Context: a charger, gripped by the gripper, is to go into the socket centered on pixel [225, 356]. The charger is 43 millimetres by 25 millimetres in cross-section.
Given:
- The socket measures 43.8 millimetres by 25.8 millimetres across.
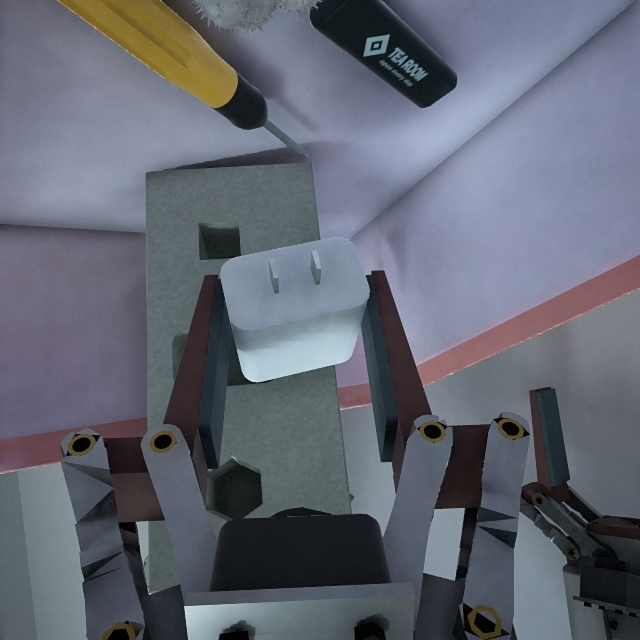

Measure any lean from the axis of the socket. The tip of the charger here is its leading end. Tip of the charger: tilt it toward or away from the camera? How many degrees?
Away, 5°
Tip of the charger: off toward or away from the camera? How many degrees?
Toward, 5°
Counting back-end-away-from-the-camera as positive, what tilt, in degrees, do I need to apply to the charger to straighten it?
-5 degrees
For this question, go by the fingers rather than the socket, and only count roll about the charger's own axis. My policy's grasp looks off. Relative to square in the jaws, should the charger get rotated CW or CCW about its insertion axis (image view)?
CW
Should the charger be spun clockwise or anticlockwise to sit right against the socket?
clockwise
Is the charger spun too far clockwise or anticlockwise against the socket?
anticlockwise
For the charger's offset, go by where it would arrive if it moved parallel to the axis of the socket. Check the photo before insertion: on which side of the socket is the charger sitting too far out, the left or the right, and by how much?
The right, 28 mm
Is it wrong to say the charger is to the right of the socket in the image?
No
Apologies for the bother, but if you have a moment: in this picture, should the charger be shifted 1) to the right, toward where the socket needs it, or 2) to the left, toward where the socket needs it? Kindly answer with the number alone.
2
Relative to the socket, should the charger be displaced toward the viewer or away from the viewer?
Away from the viewer
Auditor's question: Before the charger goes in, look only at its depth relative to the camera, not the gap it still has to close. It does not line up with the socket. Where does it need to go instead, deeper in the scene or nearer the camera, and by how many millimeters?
Deeper in the scene, 6 mm
